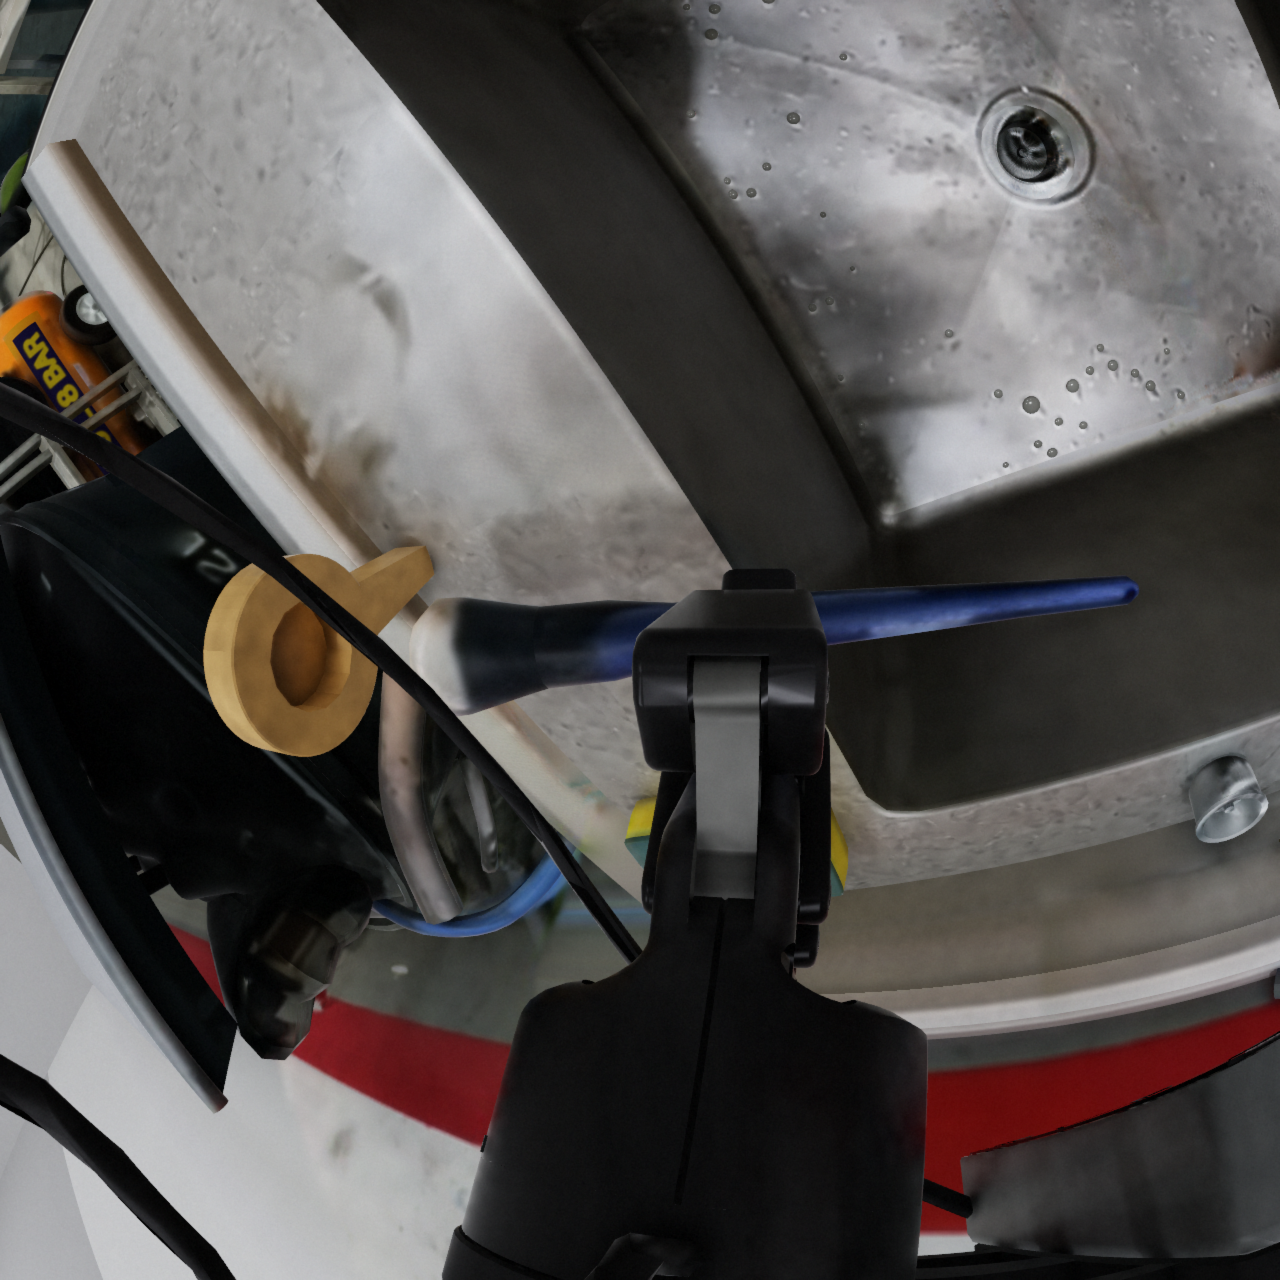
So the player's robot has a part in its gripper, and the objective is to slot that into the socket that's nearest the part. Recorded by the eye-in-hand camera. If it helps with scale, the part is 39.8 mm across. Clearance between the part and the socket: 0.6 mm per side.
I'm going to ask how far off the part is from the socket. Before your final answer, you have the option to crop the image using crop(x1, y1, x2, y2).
crop(160, 370, 680, 890)
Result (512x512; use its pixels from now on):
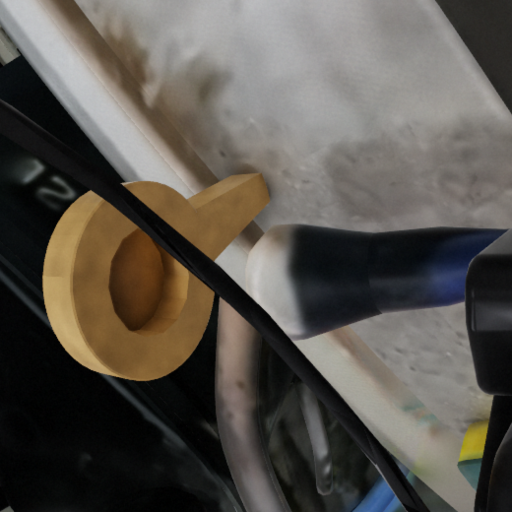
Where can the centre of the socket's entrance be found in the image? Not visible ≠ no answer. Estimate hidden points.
(150, 281)
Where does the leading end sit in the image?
(265, 284)
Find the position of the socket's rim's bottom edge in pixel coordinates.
(149, 337)
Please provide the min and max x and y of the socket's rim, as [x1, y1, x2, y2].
[108, 226, 188, 335]
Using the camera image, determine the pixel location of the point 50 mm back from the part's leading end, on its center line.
(406, 270)
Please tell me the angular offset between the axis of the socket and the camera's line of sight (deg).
41 degrees
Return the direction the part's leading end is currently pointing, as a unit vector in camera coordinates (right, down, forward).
[-0.99, 0.10, 0.14]
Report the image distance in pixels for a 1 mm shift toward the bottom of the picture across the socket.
2.7
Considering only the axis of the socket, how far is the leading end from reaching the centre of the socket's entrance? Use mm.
46 mm
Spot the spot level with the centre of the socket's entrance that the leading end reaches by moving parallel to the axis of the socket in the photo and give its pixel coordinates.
(173, 279)
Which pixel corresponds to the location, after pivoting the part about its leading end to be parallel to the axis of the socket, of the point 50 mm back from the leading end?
(396, 289)
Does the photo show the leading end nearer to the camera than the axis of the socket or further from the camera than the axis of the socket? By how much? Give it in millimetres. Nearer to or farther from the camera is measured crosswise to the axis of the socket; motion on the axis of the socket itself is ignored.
Further, 12 mm
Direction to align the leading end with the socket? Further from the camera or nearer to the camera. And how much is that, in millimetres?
Nearer, 12 mm
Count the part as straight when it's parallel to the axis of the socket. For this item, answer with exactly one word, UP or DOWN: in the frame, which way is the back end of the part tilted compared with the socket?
UP
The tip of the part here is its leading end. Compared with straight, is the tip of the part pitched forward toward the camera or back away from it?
The tip is pitched forward toward the camera.
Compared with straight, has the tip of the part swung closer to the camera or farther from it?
closer
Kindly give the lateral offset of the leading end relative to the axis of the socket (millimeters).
12 mm
